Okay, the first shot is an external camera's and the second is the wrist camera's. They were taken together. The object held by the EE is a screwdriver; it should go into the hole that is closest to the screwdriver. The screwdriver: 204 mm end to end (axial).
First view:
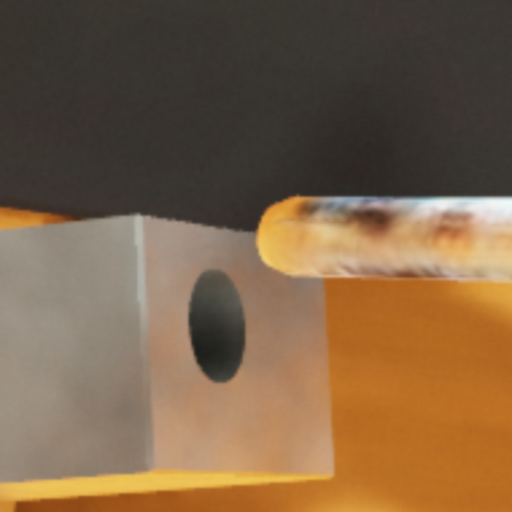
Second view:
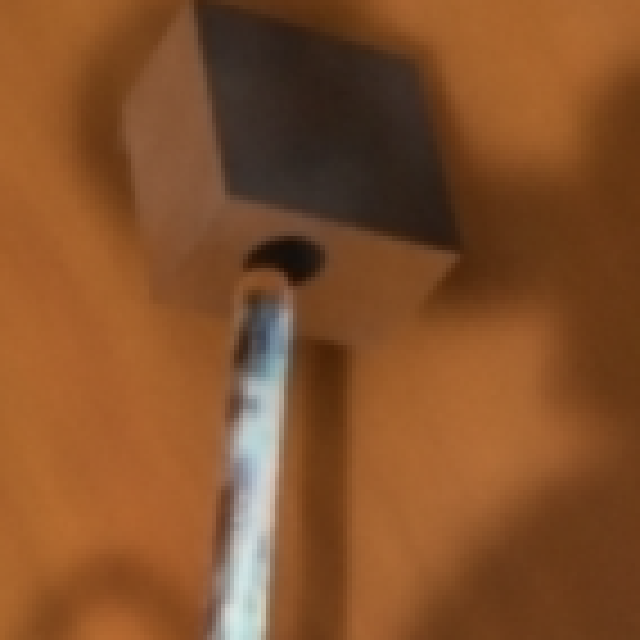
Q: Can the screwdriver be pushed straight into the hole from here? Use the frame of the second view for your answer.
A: No. Tilt the screwdriver's tail end 10.4 degrees right and 2.3 degrees towards the camera, pivoting on its leading end. Shift the screwdriver 3 mm right and 10 mm away from the camera. Then slide it straight in.
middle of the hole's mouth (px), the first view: (217, 325)
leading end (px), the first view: (273, 235)
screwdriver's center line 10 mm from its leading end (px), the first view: (375, 239)
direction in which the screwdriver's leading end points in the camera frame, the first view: [-0.80, -0.06, 0.60]
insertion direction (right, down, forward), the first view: [-0.87, 0.07, 0.49]
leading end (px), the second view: (265, 280)
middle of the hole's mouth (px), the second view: (284, 262)
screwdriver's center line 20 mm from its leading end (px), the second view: (259, 424)
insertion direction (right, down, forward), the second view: [-0.16, -0.85, 0.49]
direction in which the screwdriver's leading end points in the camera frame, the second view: [0.02, -0.89, 0.45]
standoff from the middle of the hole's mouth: 10 mm
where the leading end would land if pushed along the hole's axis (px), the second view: (253, 217)
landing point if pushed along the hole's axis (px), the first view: (170, 246)
